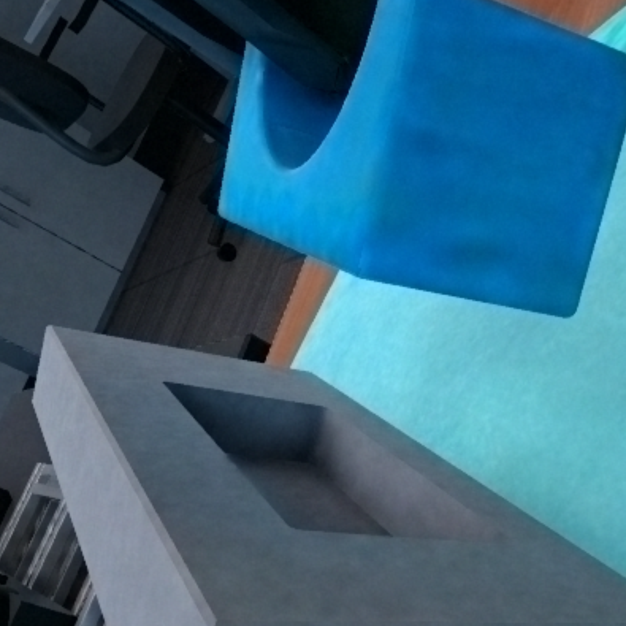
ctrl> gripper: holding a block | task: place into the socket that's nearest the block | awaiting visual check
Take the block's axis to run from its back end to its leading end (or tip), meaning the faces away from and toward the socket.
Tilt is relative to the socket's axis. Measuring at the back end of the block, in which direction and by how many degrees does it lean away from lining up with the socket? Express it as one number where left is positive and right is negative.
+2°
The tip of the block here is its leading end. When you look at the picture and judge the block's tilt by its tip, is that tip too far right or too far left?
The tip is too far right.
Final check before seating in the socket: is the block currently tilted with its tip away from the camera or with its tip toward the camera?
It is tilted with its tip 3° away from the camera.
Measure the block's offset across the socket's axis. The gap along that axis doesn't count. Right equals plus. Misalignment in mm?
0.6 mm
